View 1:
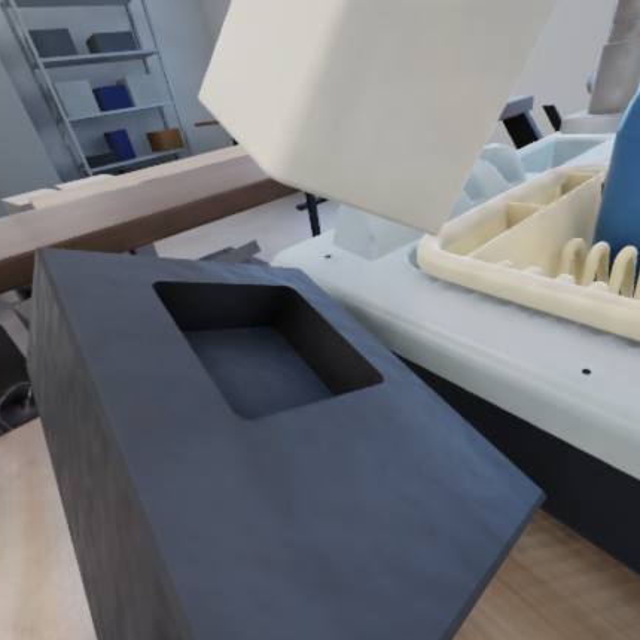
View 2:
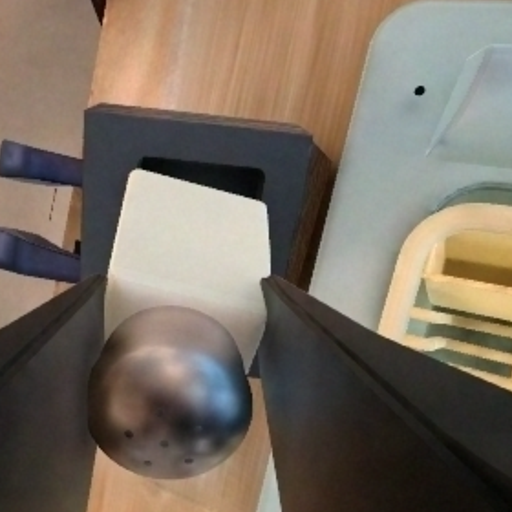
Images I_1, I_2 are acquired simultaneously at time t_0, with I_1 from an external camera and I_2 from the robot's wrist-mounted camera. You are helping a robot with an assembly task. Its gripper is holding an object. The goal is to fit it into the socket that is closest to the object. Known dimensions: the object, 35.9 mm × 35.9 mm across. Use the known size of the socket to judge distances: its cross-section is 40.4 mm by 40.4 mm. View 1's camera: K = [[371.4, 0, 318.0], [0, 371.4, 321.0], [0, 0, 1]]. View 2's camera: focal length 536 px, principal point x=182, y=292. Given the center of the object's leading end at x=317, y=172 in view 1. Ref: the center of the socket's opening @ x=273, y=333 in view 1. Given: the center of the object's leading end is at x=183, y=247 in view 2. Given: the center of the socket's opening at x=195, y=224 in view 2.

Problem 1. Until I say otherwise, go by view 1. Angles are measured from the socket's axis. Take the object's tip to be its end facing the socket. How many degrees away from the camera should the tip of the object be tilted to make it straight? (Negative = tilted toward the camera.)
-1.5°

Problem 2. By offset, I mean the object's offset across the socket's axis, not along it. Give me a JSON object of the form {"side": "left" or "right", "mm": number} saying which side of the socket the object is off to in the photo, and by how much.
{"side": "left", "mm": 5}

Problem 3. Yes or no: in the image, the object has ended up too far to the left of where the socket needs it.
Yes

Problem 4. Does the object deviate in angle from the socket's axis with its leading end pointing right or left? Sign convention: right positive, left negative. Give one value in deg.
-1.3

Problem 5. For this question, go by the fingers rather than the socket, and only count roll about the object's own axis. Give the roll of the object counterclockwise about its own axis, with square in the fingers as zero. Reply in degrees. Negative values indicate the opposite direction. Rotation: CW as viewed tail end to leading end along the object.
-14.5

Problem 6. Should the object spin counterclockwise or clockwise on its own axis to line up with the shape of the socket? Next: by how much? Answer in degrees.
9.1° counterclockwise
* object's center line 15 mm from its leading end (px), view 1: x=356, y=81
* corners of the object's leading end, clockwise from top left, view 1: x=192, y=104, x=341, y=167, x=442, y=240, x=268, y=181
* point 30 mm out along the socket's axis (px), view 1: x=331, y=205
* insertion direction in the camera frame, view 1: [-0.41, 0.80, 0.44]
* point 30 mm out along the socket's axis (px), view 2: x=194, y=255
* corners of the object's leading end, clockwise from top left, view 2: x=131, y=165, x=268, y=202, x=228, y=320, x=104, y=289
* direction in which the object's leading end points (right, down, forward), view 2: [0.04, -0.43, 0.90]
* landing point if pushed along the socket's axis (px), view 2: x=186, y=213
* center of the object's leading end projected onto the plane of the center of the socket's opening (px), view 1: x=253, y=325
